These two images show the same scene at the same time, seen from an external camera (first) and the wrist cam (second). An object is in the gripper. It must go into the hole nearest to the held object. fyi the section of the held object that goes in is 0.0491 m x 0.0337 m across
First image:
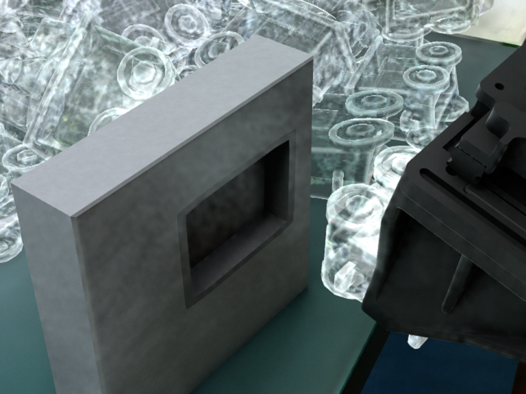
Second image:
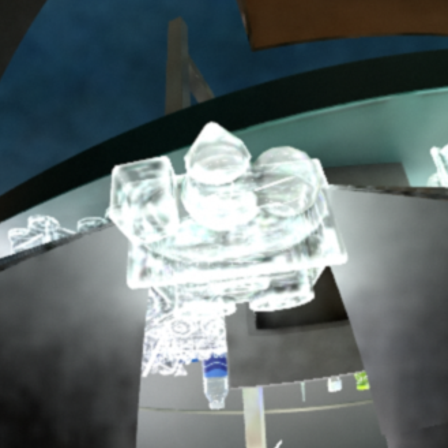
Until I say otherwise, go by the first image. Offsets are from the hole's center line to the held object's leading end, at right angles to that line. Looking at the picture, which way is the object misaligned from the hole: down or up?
Up
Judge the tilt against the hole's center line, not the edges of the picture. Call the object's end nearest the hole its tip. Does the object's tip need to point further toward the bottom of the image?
Yes
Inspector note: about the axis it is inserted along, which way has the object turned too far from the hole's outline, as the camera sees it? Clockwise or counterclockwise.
counterclockwise
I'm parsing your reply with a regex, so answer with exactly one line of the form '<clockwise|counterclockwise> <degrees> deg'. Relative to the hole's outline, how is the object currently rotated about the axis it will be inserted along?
counterclockwise 2 deg
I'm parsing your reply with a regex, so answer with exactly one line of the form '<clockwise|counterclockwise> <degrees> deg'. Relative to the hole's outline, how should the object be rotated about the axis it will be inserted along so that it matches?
clockwise 2 deg
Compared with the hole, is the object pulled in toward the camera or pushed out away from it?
Pushed out
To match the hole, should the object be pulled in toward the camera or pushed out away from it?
Pulled in
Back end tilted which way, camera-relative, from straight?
Away from the camera.
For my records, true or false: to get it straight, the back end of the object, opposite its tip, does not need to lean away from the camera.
True
